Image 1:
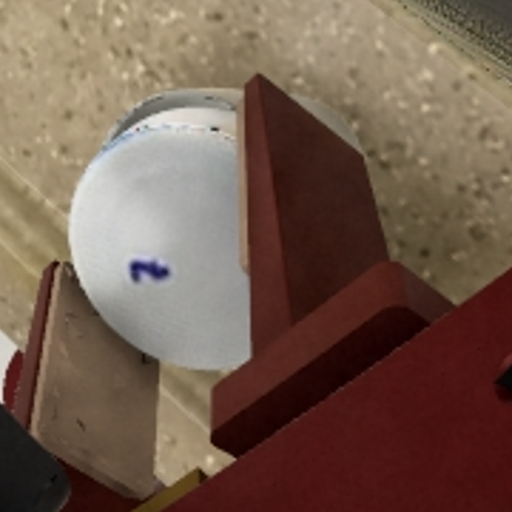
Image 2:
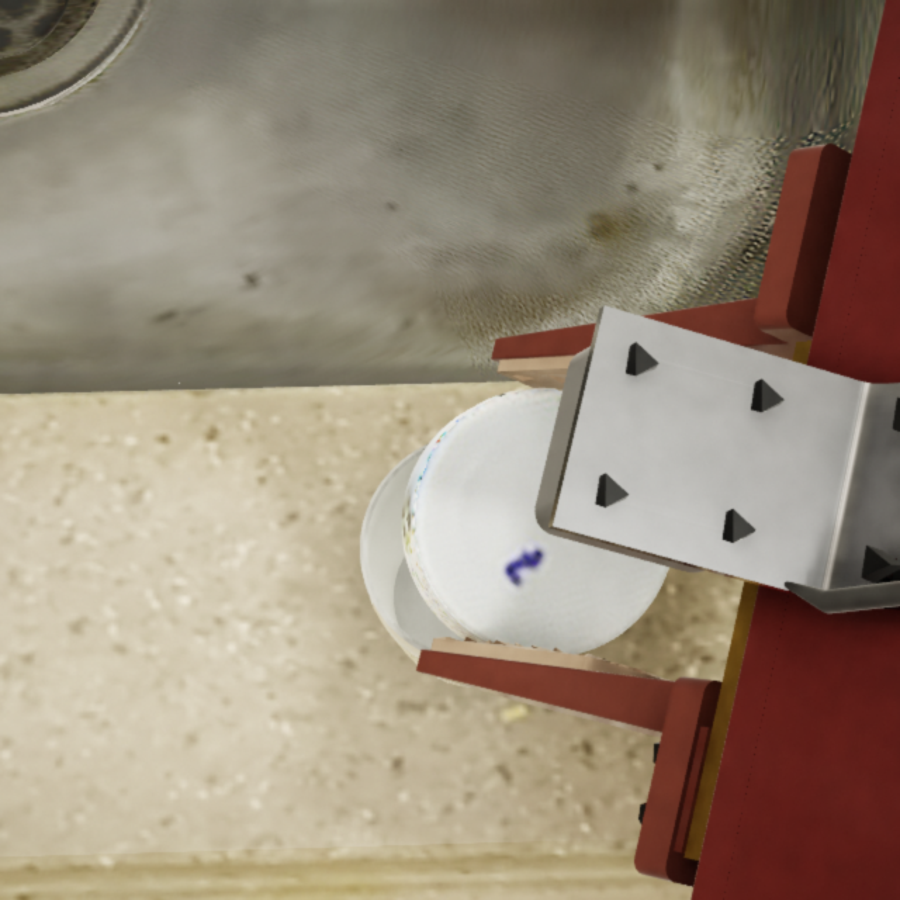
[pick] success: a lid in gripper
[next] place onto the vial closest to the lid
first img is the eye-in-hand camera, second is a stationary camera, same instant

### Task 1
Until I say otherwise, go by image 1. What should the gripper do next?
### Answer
Swing the lid's rear end 14 deg toward the top of the picture, pivoting on its leading end. Move the lid 6.0 mm toward the top of the picture and 6.4 mm away from the viewer. Then guide it straight on.
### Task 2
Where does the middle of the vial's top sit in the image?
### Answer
(185, 201)
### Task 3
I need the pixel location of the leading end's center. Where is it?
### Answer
(208, 231)
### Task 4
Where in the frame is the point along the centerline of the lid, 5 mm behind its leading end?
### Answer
(198, 242)
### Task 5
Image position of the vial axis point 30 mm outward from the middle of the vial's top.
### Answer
(95, 225)
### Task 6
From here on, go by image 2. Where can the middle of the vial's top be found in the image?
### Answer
(478, 547)
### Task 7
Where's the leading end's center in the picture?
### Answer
(531, 526)
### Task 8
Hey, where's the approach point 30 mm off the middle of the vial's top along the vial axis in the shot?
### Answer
(478, 509)
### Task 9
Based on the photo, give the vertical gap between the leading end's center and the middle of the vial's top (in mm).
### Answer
7.5 mm
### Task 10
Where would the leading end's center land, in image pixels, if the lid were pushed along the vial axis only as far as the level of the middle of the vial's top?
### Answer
(530, 535)
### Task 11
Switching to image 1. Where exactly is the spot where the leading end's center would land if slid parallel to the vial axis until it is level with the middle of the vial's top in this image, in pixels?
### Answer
(227, 224)
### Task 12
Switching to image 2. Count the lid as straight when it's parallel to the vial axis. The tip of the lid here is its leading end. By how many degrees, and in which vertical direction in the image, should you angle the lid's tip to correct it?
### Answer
6° down
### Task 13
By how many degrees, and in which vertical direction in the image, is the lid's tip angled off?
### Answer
6° up
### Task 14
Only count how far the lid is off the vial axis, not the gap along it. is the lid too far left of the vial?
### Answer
no
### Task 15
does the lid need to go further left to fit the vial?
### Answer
yes
